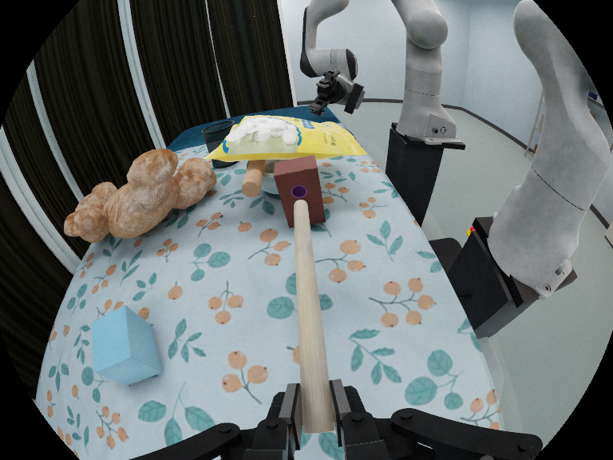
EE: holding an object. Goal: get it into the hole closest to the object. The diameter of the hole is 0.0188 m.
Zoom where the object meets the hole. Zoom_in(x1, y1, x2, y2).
zoom_in(240, 170, 340, 270)
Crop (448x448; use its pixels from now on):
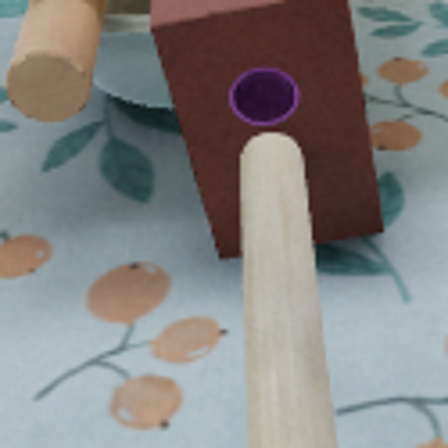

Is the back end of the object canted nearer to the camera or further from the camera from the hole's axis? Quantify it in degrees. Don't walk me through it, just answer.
Nearer, 8°

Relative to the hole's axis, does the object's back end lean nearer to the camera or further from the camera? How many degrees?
Nearer, 8°

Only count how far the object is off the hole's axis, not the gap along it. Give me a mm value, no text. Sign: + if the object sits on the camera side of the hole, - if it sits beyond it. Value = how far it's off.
4.5

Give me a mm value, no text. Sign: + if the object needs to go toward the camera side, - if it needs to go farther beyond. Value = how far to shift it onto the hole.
-4.5

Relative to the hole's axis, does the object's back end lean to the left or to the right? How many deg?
0°

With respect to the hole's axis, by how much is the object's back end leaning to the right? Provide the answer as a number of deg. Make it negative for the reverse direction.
0
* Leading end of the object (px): (271, 158)
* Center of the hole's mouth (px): (264, 96)
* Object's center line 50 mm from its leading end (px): (279, 266)
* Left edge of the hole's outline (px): (233, 99)
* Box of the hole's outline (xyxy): [233, 70, 294, 121]
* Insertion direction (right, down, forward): [-0.07, -0.69, 0.72]
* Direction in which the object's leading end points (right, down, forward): [-0.06, -0.59, 0.80]
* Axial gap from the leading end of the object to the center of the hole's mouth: 37.2 mm
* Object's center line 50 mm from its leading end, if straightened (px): (281, 288)
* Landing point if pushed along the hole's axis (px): (265, 84)
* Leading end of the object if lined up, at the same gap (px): (269, 171)
